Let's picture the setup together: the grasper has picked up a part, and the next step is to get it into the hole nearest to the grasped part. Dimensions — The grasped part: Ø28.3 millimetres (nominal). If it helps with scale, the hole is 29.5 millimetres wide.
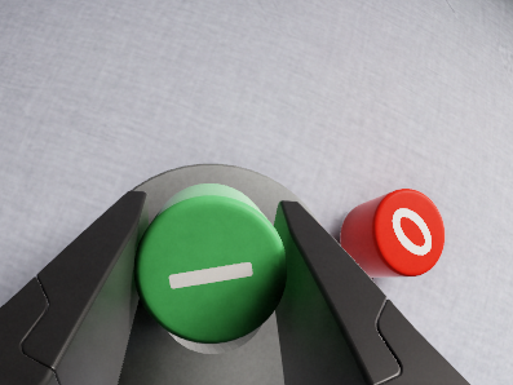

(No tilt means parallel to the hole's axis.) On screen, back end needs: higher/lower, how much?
Higher, 17°
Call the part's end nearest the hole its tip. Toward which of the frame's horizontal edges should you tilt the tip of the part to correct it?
Toward the bottom edge
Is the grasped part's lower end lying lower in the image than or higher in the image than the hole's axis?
Higher
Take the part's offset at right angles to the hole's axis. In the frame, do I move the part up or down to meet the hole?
down
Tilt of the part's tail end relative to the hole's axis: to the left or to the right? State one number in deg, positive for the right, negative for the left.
-5
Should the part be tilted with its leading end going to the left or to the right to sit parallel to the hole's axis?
Left
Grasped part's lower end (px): [209, 240]
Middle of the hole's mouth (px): [213, 297]
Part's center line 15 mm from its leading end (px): [210, 255]
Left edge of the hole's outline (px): [156, 297]
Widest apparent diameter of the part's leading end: 116 px
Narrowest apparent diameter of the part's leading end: 112 px
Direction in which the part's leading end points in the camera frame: [0.08, -0.25, 0.97]
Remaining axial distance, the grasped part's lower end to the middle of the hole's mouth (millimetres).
Can't tell exactly from nearly end-on: about 2 to 14 mm. A side view would help.
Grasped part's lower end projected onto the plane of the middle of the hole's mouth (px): [207, 243]
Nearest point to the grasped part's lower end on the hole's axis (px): [216, 298]
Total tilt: 18 deg
